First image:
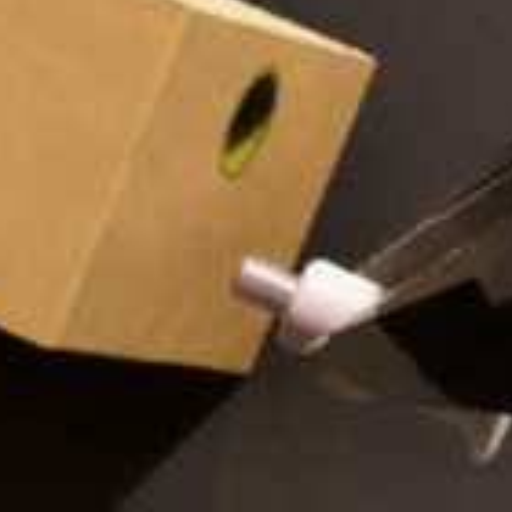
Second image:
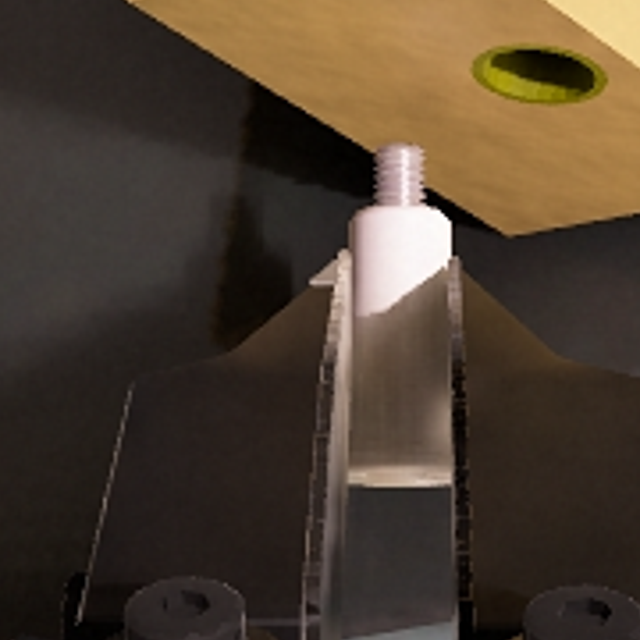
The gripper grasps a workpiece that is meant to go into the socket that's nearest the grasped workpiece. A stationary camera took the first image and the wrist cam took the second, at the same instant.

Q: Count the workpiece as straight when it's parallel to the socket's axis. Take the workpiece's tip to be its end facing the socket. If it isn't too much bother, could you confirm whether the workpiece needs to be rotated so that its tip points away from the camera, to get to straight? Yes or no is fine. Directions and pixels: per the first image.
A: Yes

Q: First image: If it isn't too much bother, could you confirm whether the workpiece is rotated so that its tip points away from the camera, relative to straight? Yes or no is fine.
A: No

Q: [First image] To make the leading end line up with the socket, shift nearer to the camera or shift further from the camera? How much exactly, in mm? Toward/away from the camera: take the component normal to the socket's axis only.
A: further, 0.5 mm

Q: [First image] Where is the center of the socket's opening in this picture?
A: (250, 121)

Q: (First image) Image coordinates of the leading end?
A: (235, 273)

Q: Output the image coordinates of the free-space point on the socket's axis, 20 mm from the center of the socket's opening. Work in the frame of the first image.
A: (478, 220)

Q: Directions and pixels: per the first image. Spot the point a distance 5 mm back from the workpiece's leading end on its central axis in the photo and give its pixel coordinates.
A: (294, 299)

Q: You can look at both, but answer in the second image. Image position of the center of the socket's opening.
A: (539, 75)

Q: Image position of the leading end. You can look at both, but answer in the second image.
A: (399, 145)

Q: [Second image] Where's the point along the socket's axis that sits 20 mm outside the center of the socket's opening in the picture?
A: (510, 344)

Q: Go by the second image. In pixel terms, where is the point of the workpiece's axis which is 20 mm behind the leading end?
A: (399, 427)

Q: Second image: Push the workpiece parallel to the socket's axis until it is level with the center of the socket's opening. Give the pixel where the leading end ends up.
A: (405, 95)

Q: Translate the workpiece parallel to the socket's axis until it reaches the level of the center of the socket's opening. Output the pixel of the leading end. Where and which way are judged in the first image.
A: (190, 253)

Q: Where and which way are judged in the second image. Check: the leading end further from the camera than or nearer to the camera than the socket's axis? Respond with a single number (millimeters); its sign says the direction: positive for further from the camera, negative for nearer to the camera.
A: 6.2

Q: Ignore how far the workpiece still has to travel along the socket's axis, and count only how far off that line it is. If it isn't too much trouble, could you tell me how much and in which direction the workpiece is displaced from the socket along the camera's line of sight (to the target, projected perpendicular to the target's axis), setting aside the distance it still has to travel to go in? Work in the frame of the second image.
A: 6.2 mm away from the camera
